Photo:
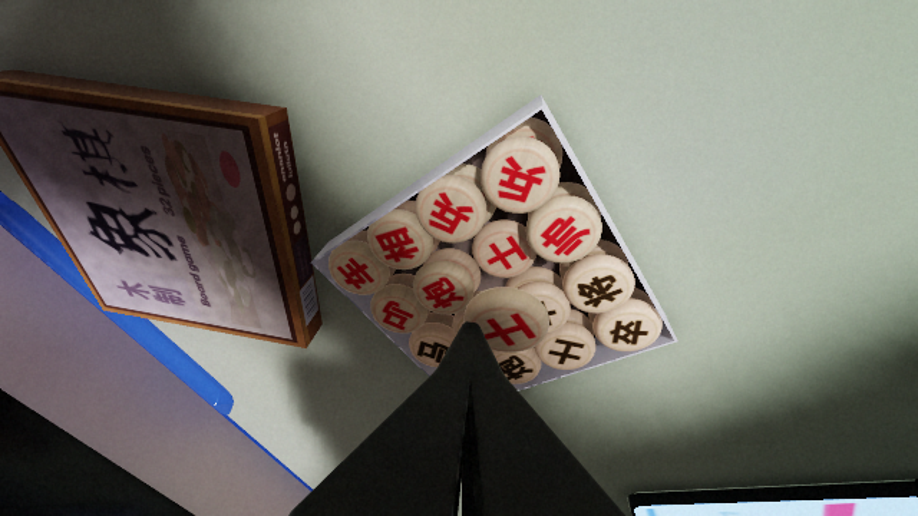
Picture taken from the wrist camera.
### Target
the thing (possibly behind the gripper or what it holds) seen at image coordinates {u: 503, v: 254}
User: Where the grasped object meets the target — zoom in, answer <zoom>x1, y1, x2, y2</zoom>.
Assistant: <zoom>430, 160, 640, 370</zoom>
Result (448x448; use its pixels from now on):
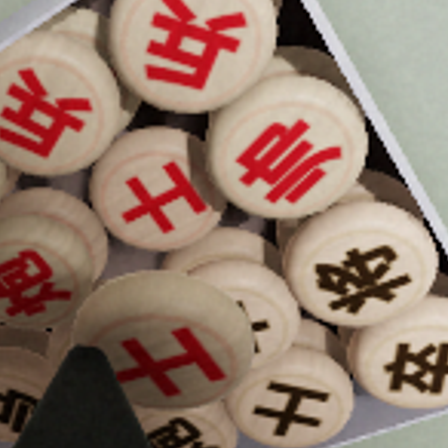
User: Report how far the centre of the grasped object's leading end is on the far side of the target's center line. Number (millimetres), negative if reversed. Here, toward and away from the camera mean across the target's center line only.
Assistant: -0.9
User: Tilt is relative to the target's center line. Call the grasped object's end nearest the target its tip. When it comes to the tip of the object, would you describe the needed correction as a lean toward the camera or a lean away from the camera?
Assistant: Away
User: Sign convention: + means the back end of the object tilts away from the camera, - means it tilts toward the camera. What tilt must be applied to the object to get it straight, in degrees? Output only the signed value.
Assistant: -8
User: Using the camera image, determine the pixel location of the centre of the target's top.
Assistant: (156, 201)
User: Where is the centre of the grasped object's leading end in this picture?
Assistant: (162, 322)
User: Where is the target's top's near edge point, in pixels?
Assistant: (160, 144)
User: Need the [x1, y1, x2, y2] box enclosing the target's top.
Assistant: [92, 144, 223, 254]
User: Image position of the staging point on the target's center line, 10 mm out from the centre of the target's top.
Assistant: (154, 231)
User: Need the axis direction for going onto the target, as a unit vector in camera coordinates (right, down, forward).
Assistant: [0.15, -0.55, 0.82]
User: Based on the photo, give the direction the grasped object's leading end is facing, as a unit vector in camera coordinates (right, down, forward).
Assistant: [0.14, -0.66, 0.74]
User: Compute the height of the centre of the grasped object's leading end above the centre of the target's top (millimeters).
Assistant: 35.1
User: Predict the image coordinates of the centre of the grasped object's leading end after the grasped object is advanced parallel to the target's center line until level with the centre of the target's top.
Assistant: (170, 198)
